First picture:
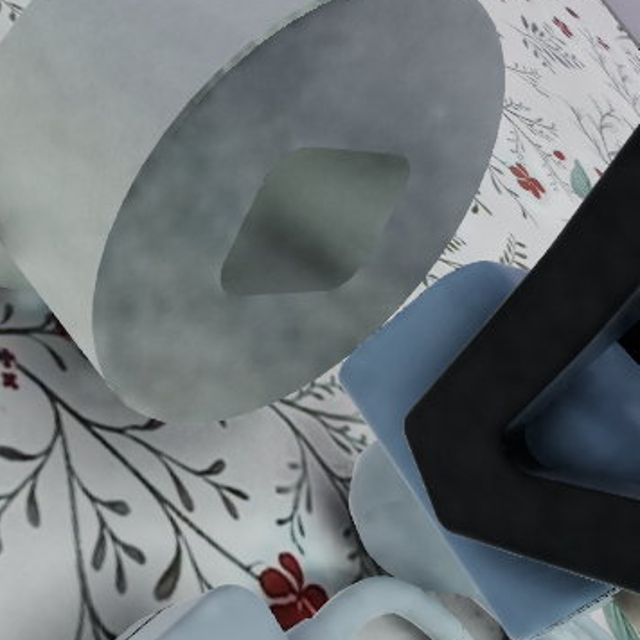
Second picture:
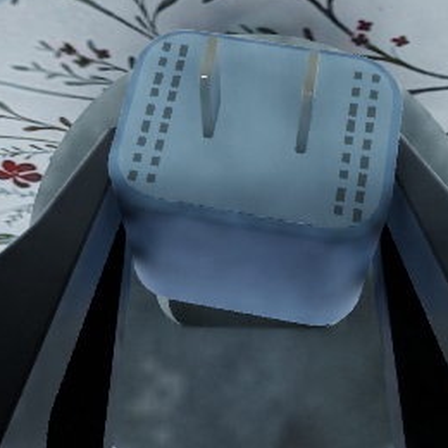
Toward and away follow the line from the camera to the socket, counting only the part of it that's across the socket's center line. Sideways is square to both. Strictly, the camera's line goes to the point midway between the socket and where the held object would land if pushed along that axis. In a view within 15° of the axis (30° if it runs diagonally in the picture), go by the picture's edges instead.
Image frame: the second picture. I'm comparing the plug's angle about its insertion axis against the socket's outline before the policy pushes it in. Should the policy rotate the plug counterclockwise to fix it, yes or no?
Yes.

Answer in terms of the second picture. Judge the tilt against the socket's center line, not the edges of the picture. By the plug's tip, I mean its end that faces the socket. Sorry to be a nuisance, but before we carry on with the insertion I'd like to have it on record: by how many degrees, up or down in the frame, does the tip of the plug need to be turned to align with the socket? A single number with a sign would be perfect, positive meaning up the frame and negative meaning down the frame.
+14°

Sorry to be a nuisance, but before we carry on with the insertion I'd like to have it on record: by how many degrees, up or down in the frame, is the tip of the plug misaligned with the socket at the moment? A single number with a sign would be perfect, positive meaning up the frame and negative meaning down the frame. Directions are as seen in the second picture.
-14°

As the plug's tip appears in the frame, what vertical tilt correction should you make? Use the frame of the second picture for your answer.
Tip tilted up
